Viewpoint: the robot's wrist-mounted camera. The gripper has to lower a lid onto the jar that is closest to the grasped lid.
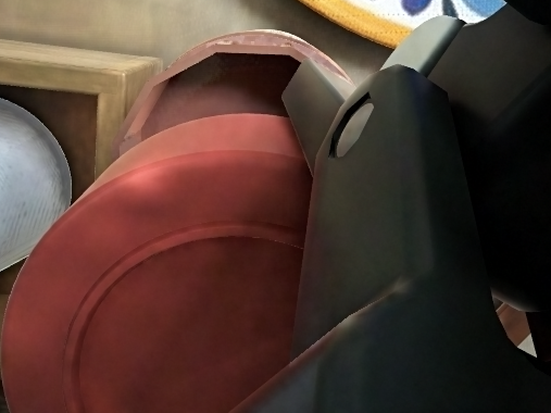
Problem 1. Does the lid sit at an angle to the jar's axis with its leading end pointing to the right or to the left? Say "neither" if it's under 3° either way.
neither
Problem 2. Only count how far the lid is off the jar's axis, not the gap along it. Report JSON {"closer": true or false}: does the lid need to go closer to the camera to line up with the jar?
{"closer": true}
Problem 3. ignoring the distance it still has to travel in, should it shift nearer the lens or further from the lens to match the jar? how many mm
nearer the lens, 12 mm
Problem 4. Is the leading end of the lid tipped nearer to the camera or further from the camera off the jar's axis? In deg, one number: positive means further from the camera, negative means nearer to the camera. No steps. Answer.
-1
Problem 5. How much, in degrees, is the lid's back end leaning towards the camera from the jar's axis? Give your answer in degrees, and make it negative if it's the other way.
-1
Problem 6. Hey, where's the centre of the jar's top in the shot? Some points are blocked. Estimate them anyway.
(251, 183)
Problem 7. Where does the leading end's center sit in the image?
(251, 299)
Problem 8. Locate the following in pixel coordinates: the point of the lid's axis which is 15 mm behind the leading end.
(243, 360)
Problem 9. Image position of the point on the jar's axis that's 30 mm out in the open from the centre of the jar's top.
(238, 251)
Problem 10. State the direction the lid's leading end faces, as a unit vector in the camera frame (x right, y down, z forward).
[-0.04, -0.25, 0.97]
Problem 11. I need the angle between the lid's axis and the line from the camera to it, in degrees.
29
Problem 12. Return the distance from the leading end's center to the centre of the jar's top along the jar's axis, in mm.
20
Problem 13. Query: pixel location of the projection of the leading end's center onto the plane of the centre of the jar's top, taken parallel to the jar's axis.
(257, 245)
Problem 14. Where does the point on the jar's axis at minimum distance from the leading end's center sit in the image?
(243, 223)
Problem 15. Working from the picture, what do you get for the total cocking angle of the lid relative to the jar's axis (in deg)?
1
